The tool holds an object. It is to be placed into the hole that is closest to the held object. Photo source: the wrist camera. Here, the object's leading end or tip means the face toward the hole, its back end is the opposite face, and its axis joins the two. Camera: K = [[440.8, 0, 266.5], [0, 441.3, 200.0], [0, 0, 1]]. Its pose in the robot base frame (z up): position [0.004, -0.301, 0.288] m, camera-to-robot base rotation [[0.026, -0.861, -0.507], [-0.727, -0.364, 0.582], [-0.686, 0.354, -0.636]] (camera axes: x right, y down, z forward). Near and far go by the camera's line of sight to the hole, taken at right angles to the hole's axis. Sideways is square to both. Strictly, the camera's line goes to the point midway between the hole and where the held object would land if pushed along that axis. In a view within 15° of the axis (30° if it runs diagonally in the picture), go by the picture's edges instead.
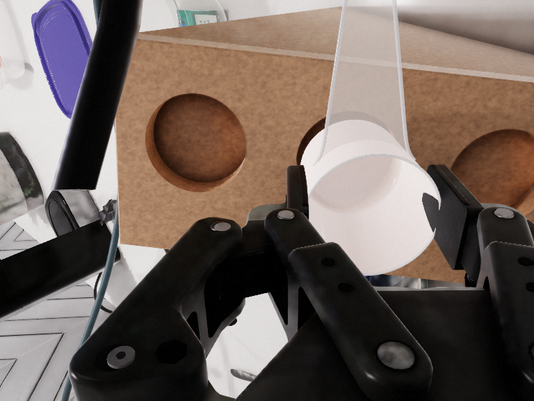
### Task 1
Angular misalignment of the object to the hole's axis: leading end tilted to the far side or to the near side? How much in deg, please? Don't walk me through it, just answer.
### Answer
near side, 4°

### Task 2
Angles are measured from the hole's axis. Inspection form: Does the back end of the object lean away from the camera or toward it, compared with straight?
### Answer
The back end leans 4° away from the camera.

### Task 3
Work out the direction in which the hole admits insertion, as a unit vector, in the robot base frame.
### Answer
[-0.12, 0.64, -0.76]

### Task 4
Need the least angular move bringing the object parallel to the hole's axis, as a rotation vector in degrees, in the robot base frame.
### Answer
[-3, 2, 2]

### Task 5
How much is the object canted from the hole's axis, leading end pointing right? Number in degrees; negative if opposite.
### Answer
-1

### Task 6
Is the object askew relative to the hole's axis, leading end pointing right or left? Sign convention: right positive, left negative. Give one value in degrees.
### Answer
-1

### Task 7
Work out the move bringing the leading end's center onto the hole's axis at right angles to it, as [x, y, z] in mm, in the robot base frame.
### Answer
[0.0, 0.3, 0.2]

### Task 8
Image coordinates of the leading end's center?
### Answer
(349, 166)

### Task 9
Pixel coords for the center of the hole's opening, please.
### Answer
(347, 162)

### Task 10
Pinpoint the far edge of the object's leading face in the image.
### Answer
(363, 206)

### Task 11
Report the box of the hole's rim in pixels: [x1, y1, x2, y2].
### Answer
[296, 111, 399, 208]

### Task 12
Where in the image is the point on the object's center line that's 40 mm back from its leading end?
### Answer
(366, 208)

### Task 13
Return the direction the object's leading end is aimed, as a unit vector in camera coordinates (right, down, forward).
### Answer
[0.01, -0.45, 0.89]

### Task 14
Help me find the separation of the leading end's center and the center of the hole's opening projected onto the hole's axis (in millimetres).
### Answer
6.1 mm

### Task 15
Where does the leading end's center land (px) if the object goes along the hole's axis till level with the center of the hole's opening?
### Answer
(348, 162)
